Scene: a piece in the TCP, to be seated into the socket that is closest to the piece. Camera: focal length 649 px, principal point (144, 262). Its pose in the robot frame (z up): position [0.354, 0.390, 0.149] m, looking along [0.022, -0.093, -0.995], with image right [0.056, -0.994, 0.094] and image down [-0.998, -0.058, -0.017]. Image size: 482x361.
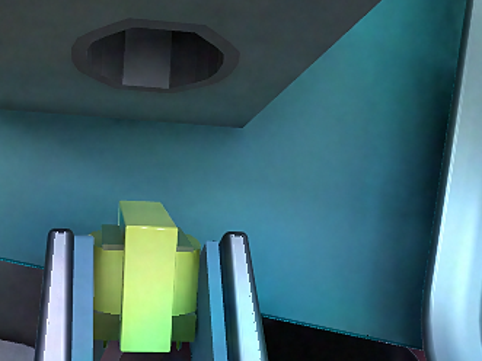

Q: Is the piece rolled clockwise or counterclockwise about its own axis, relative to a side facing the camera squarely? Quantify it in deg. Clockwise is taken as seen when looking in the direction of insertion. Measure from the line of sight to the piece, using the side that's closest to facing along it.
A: Clockwise, 5°
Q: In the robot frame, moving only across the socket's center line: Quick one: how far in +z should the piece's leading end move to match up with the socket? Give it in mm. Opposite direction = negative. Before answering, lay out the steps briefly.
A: Move right ≈ 0.0 mm, along [0.00, -1.00, 0.09]
Move away from the camera ≈ -2.4 mm, along [0.00, -0.09, -1.00]
z: 0.0 × 0.09 + -2.4 × -1.0 = 2.4 mm
Answer: 2.4
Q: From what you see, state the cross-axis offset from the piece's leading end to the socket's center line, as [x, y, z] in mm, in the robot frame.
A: [0.0, 0.2, 2.4]
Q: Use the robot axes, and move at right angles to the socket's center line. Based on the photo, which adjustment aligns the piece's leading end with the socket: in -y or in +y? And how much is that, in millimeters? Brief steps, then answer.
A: Move right ≈ 0.0 mm, along [0.00, -1.00, 0.09]
Move away from the camera ≈ -2.4 mm, along [0.00, -0.09, -1.00]
y: 0.0 × -1.0 + -2.4 × -0.09 = 0.2 mm
Answer: +y, 0.2 mm
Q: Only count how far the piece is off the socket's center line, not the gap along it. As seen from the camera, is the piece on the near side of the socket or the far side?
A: far
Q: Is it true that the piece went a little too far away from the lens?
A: Yes
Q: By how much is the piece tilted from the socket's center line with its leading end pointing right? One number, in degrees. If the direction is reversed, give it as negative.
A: 0
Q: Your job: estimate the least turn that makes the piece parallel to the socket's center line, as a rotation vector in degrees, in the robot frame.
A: [0, 15, -2]
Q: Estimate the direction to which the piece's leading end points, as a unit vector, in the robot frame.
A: [0.97, 0.03, 0.26]
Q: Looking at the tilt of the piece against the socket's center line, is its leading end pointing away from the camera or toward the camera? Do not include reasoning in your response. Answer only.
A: Toward
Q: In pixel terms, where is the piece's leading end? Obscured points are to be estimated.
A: (145, 212)
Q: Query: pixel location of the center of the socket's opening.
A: (153, 62)
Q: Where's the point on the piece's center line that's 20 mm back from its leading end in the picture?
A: (139, 323)
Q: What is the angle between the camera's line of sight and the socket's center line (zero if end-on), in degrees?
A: 72°
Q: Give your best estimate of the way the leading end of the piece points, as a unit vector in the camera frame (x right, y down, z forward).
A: [0.05, -0.97, -0.24]
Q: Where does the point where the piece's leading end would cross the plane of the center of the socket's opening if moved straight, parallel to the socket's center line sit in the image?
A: (153, 66)
